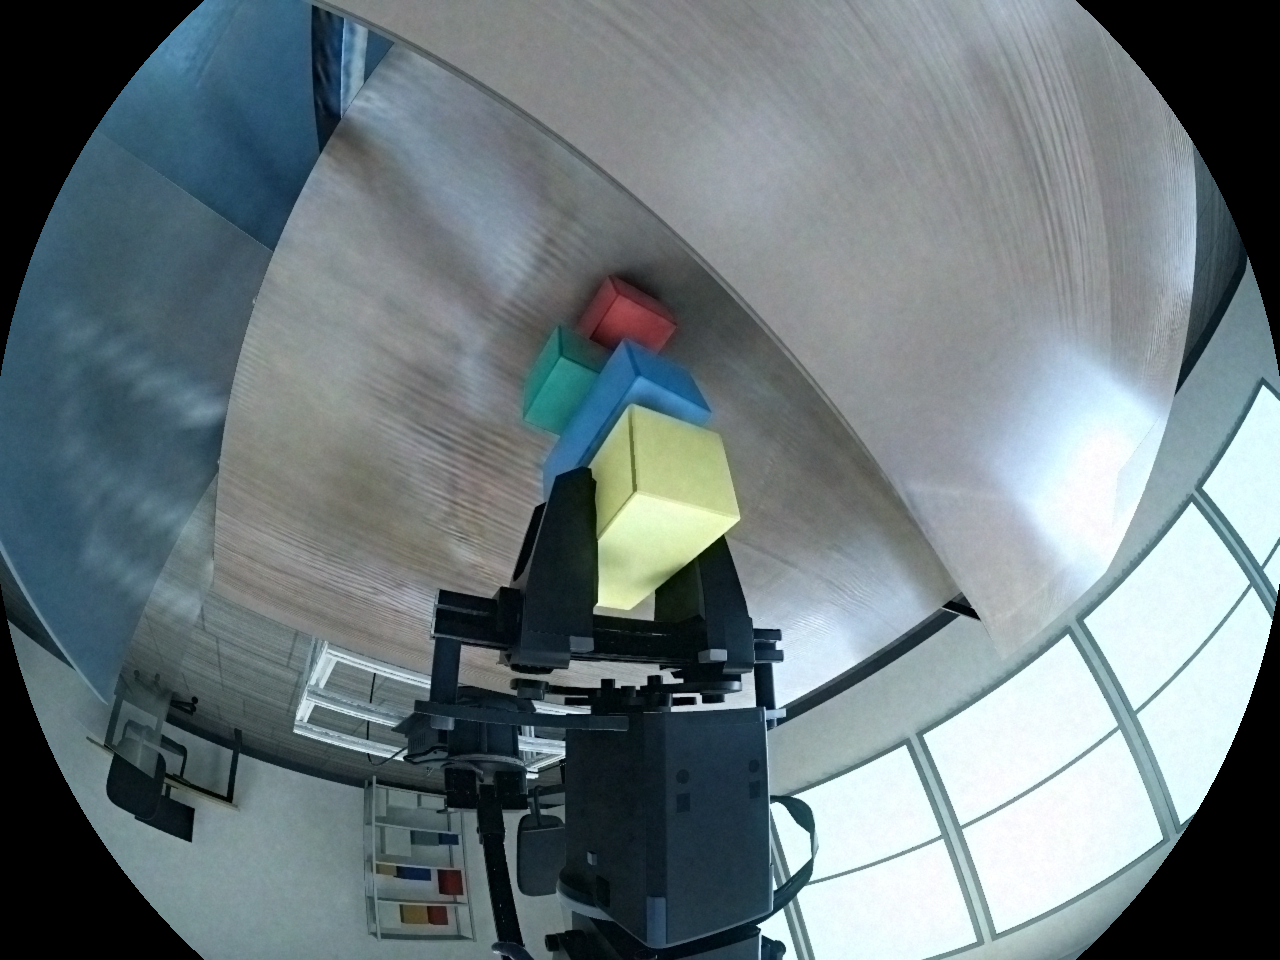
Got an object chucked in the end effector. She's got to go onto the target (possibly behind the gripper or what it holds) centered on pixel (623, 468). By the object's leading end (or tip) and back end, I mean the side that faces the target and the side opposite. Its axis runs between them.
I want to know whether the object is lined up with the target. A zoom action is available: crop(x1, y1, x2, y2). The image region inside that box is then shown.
crop(470, 340, 760, 630)
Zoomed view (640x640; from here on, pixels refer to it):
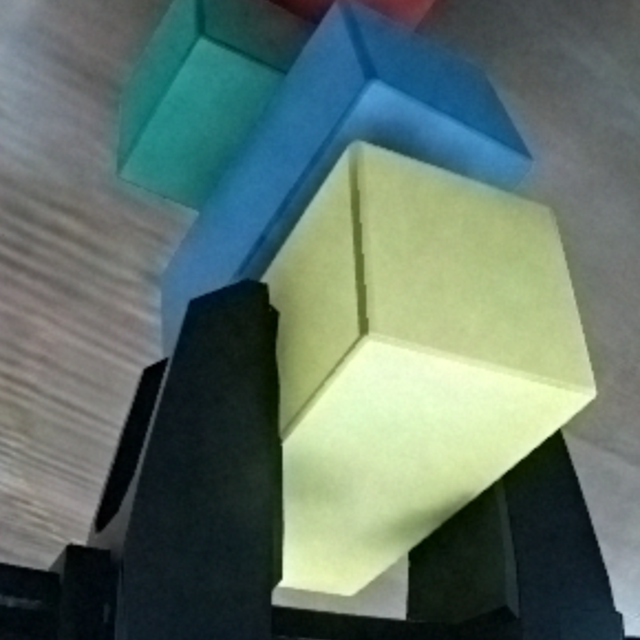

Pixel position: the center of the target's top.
(338, 282)

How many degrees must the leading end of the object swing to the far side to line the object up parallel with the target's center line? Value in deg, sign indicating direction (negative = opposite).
9

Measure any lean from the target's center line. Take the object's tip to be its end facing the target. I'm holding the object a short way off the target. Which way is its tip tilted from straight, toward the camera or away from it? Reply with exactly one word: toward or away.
toward

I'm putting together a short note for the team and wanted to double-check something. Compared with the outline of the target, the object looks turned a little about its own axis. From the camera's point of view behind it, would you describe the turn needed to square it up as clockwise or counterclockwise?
Clockwise

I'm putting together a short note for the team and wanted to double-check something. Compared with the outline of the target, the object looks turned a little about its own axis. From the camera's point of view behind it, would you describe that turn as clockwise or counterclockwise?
Counterclockwise

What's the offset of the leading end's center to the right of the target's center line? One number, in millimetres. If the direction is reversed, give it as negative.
0

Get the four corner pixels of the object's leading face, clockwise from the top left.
(352, 133), (555, 205), (340, 440), (178, 405)

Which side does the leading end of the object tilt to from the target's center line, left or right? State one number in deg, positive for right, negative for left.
9

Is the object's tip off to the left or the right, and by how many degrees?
The right, 9°

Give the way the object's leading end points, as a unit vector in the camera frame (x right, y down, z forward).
[-0.06, -0.79, 0.62]

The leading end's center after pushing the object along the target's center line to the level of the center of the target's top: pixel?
(336, 281)

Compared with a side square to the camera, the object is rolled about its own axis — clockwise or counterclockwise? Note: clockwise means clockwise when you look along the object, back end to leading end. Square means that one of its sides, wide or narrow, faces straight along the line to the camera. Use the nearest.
clockwise

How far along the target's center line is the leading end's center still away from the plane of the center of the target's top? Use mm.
8 mm

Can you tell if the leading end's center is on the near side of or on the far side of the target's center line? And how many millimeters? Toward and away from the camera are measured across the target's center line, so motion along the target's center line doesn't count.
0 mm

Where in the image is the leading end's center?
(345, 316)

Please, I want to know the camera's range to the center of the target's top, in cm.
14.2 cm

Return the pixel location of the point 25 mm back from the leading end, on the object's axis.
(353, 477)
